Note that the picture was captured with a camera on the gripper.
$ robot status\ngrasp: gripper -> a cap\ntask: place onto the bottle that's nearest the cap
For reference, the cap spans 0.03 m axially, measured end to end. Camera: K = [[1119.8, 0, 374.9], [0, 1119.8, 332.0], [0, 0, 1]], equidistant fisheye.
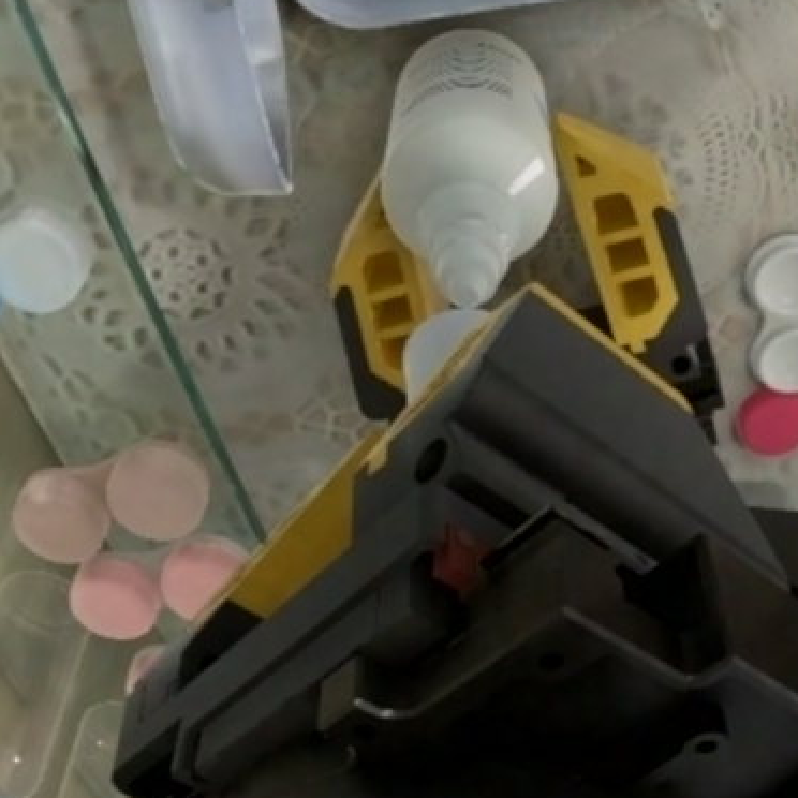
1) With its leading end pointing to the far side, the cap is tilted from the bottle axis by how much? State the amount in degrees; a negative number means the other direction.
0
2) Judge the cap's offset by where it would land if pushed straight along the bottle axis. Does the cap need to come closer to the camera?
Yes.
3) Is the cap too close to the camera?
No.
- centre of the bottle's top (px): x=467, y=297
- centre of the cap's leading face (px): x=465, y=359
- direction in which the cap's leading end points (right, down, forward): [0.05, -0.55, 0.83]
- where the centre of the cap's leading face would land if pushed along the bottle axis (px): x=465, y=307
